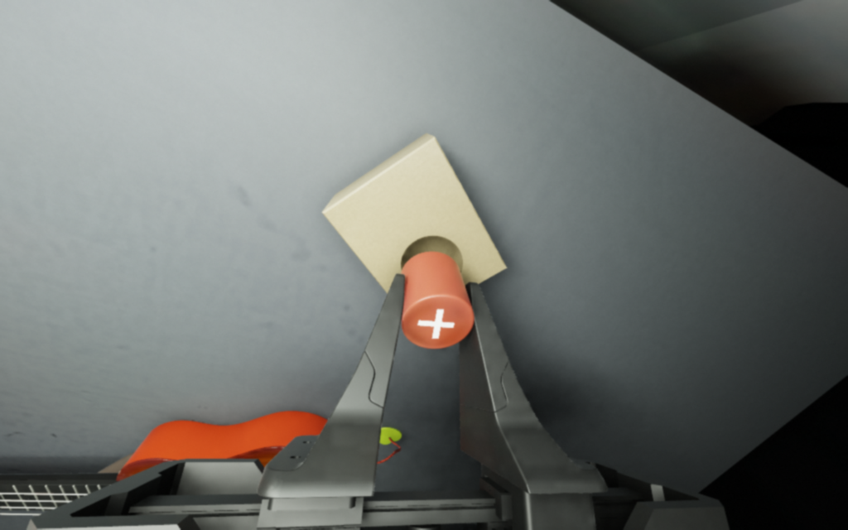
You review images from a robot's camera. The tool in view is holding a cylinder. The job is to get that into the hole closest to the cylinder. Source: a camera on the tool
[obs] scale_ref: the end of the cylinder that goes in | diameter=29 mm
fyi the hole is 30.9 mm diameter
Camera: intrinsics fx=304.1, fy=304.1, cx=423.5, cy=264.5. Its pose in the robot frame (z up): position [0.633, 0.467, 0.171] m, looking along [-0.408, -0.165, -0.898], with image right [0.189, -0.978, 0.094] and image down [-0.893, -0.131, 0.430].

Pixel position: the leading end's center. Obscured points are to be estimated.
(430, 276)
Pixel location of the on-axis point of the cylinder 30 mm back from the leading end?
(439, 319)
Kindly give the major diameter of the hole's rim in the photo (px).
62 px
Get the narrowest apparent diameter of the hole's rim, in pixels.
55 px
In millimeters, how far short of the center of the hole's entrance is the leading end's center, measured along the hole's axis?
7.3 mm
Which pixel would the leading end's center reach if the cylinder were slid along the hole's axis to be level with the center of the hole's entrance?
(428, 269)
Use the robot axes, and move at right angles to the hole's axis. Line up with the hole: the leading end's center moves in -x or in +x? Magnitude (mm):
+x, 2.8 mm
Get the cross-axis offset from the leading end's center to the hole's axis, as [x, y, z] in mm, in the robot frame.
[2.8, -1.2, 0.0]
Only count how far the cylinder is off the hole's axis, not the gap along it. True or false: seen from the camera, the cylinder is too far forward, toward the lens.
False
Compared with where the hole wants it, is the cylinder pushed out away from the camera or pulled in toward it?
Pushed out
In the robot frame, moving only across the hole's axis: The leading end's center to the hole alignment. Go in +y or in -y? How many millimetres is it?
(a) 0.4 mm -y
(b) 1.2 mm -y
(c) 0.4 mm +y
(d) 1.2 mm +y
b
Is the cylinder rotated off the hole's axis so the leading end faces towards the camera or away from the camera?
towards
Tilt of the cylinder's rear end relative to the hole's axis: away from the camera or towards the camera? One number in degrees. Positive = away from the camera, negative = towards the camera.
7
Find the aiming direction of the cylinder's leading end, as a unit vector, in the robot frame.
[0.12, 0.03, -0.99]
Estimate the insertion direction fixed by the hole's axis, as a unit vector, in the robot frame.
[0.00, 0.00, -1.00]
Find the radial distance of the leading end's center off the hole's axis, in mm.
3.0 mm
